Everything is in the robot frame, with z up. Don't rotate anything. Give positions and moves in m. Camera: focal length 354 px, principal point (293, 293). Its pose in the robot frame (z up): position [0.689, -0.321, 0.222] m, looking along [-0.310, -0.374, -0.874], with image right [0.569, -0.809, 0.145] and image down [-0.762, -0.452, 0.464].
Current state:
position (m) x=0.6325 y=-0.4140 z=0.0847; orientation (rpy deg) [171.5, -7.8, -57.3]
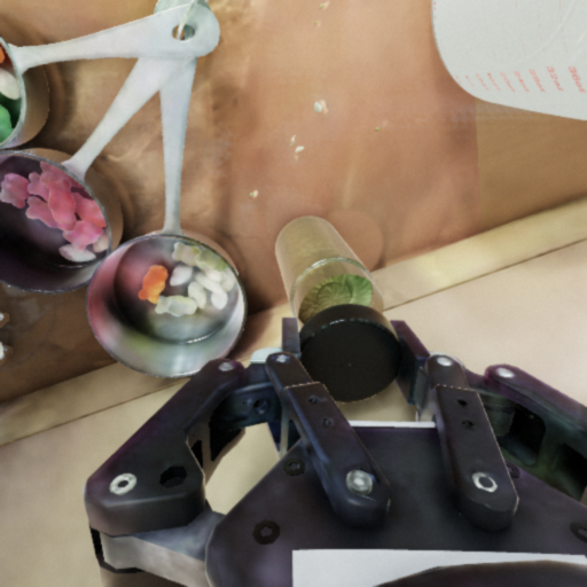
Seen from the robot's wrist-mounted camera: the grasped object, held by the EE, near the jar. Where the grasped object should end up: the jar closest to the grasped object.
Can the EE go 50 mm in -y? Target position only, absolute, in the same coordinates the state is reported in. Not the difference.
x=0.6325 y=-0.4640 z=0.0847
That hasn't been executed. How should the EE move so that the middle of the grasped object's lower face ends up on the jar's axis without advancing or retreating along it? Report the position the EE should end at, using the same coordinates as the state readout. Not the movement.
x=0.6422 y=-0.4068 z=0.0847
